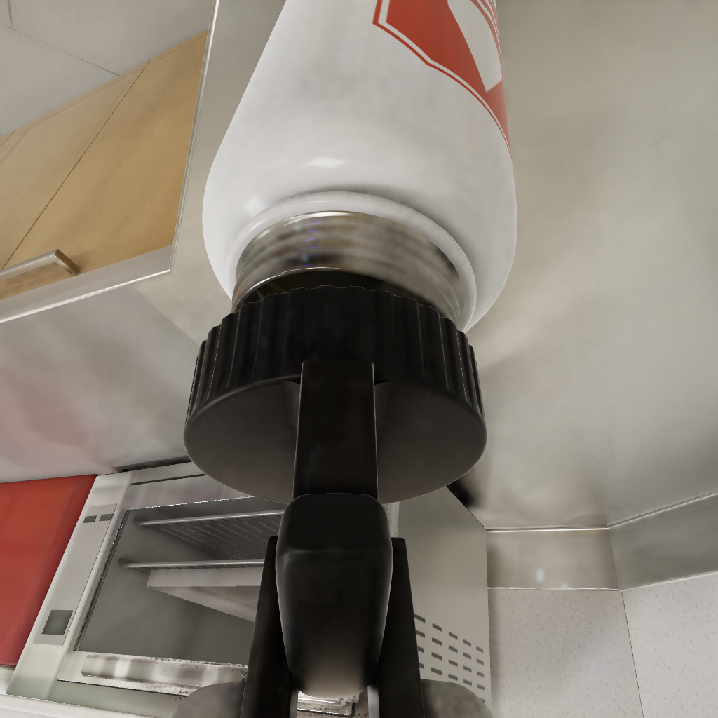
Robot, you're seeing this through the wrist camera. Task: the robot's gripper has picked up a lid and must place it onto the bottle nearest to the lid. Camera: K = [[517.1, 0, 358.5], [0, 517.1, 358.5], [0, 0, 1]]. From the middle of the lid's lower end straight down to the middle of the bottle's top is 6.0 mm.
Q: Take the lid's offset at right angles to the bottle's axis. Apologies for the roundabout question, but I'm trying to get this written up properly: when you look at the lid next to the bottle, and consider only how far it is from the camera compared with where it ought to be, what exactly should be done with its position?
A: Move it closer to the camera
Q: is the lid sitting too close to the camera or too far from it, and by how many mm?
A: too far from the camera, 4.8 mm
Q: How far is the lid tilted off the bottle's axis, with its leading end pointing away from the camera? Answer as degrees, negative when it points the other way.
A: 1
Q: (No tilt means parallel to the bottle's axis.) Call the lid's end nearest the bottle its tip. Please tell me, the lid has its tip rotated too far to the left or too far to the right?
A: Too far to the left.
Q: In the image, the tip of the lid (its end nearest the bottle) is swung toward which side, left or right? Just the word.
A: left
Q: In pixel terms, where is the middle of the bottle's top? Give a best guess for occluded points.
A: (341, 349)
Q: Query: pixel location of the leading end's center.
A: (337, 379)
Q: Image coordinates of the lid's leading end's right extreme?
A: (470, 386)
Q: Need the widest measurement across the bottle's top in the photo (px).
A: 231
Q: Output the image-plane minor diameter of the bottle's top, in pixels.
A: 135
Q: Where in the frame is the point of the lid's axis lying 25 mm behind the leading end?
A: (336, 472)
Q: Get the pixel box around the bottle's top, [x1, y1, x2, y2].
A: [230, 266, 457, 407]
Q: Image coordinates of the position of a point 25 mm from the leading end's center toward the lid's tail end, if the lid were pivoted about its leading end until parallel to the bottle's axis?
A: (323, 471)
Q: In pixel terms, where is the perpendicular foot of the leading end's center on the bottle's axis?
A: (338, 368)
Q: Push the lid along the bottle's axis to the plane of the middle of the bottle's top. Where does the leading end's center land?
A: (340, 360)
